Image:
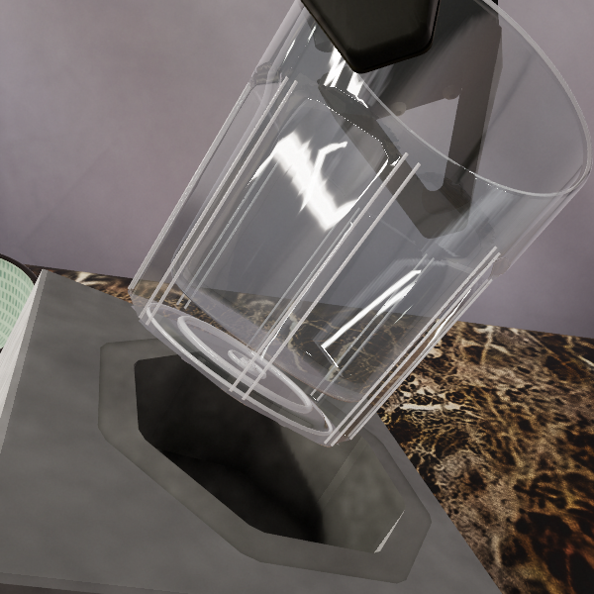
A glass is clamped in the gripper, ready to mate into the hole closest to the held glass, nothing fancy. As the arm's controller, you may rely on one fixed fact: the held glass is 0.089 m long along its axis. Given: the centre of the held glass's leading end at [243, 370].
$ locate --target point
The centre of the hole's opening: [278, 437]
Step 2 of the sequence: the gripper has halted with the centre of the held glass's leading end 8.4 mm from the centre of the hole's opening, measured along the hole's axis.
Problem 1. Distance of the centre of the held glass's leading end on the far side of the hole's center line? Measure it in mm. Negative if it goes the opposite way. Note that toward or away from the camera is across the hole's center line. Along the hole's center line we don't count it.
6.0
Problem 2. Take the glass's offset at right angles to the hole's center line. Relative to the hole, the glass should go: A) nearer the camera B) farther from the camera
A
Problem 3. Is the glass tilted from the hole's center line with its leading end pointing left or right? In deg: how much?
4 degrees left
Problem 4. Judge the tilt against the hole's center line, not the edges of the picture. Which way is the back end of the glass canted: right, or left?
It's canted right.
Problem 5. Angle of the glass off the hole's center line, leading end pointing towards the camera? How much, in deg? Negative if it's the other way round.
11
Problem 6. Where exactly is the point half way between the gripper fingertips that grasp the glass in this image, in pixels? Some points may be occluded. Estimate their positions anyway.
[425, 170]
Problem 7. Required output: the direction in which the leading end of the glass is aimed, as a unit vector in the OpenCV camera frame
[-0.59, 0.81, -0.01]
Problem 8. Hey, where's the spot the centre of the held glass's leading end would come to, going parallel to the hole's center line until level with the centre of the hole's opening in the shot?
[227, 396]
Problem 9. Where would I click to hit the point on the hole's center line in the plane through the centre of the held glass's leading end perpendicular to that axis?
[295, 411]
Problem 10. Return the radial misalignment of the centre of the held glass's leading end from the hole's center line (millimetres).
17.6
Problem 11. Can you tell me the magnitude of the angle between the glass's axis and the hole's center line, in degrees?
12
